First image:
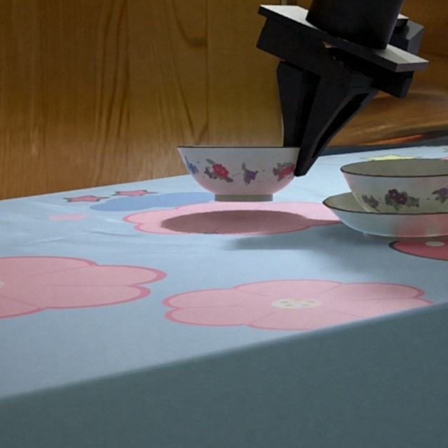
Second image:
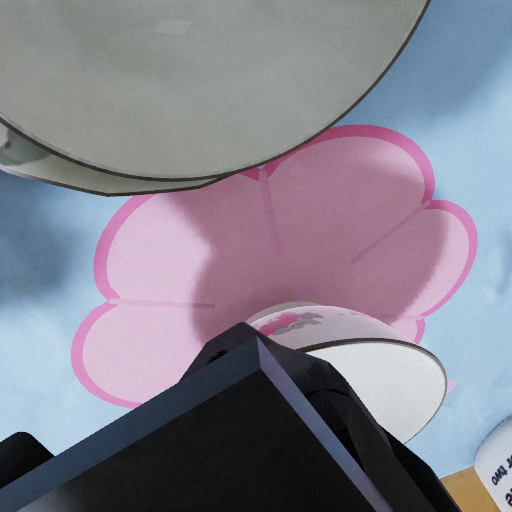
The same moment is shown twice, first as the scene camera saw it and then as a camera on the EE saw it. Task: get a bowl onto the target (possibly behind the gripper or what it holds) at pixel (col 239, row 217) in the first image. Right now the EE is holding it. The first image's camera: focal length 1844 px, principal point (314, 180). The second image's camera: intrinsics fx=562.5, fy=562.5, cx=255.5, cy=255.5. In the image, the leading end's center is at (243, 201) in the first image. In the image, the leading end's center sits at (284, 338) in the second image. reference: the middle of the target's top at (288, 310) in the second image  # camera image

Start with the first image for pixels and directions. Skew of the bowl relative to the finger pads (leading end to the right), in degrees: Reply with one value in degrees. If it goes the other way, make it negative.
23
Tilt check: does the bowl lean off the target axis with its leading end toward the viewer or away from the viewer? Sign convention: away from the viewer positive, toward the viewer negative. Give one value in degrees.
-6
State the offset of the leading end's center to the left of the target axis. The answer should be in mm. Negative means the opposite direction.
-3.1
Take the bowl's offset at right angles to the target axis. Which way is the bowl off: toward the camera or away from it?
Away from the camera, 5.2 mm.
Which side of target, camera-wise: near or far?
Far.
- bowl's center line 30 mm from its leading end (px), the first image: (243, 156)
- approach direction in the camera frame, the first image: [0.02, 0.99, 0.13]
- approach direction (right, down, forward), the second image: [-0.30, -0.62, 0.72]
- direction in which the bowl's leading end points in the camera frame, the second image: [-0.22, -0.69, 0.69]
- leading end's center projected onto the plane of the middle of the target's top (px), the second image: (274, 318)
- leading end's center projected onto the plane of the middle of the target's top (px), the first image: (244, 216)
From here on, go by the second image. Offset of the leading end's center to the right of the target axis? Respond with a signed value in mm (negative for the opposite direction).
-6.1
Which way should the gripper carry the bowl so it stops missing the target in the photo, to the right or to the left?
It should carry it to the right.
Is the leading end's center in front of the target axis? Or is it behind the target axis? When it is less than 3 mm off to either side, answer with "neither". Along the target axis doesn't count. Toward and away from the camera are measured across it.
neither
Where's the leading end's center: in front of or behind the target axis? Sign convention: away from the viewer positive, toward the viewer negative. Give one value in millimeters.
0.5
